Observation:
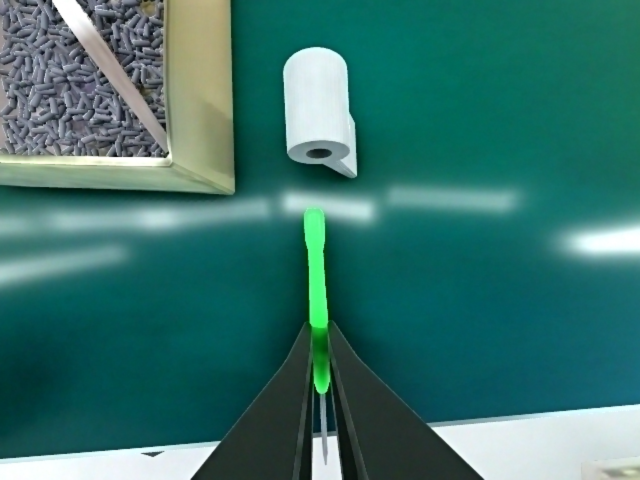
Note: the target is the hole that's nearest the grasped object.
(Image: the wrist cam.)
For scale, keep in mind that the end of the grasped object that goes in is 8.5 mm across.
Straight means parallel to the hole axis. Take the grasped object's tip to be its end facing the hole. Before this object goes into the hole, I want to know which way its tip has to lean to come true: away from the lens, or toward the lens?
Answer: Away from the lens
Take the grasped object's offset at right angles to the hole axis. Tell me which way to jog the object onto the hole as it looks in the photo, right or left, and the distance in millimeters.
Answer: Right, 3.0 millimeters
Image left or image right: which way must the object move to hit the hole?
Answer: Image right
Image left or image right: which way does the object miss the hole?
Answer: Image left
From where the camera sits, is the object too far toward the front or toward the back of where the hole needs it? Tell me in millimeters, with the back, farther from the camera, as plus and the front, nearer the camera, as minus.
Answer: +13.9 mm
